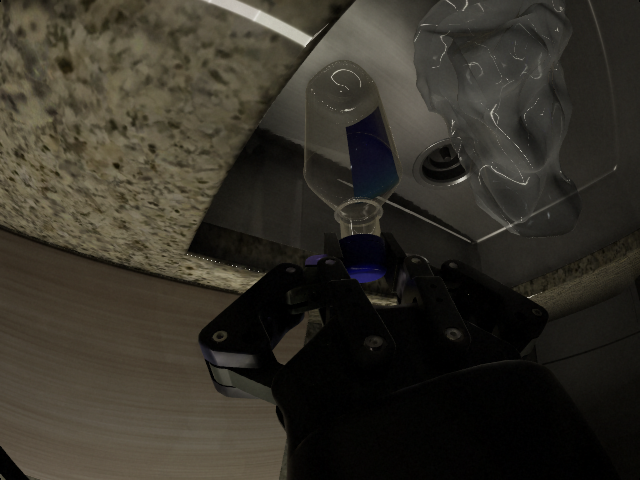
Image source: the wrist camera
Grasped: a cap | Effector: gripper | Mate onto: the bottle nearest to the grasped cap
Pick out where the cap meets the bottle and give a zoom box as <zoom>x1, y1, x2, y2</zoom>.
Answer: <zoom>310, 200, 410, 300</zoom>
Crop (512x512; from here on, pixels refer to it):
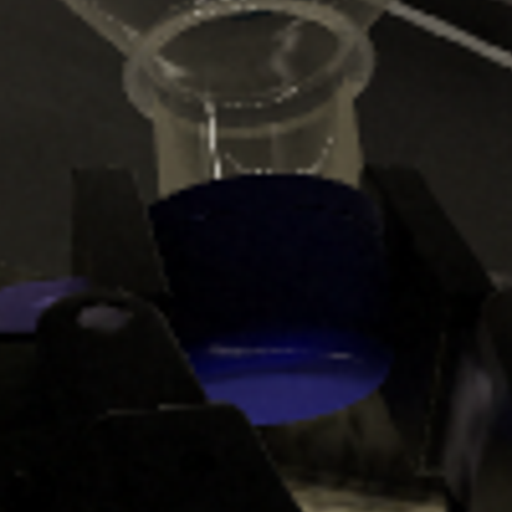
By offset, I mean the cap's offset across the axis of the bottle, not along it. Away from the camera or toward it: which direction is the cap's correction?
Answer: Away from the camera.
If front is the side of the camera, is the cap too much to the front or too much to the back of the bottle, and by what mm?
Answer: Too much to the front, 5 mm.
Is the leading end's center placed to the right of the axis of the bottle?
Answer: No
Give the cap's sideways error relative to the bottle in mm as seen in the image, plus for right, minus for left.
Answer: -1 mm
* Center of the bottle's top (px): (265,218)
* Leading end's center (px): (253,231)
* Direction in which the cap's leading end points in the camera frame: [-0.03, -0.89, 0.45]
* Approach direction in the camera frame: [-0.02, -0.89, 0.46]
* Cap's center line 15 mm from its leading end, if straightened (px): (264,351)
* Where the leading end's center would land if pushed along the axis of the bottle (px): (250,199)
